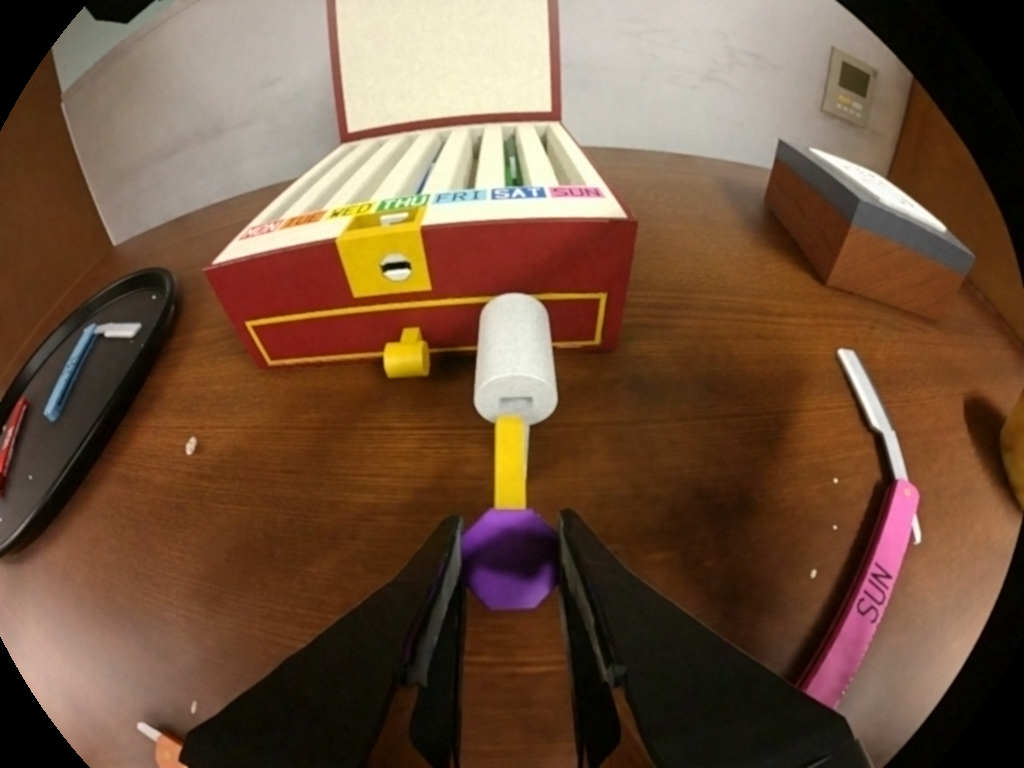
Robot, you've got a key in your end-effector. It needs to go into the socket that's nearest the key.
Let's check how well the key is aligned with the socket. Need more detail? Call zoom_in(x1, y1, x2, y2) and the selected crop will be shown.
zoom_in(440, 370, 590, 520)
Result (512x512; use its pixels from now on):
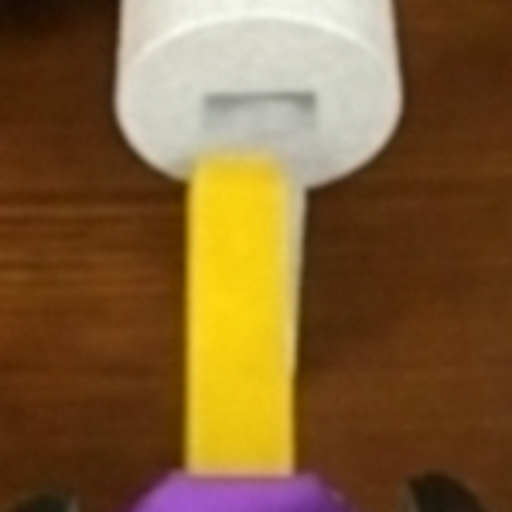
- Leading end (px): (236, 157)
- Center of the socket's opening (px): (258, 111)
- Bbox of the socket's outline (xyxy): [197, 90, 318, 132]
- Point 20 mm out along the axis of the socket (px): (262, 311)
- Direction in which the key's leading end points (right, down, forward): [-0.01, -0.88, 0.47]
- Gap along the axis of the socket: 4.9 mm
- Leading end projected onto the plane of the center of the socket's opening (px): (236, 112)

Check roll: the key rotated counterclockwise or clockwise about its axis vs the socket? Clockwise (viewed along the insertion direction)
Clockwise

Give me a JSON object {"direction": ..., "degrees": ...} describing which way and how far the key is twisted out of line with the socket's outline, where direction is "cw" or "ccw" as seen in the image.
{"direction": "cw", "degrees": 8}

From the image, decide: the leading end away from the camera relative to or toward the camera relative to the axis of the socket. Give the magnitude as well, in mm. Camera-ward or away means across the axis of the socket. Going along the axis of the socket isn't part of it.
0.0 mm

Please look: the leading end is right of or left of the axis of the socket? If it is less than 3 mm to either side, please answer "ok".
ok

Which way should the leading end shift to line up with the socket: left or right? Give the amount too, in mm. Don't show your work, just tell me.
1.9 mm right

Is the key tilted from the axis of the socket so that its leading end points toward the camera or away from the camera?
Toward

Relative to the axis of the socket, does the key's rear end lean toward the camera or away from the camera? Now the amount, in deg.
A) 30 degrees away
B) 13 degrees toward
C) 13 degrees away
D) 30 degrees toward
C
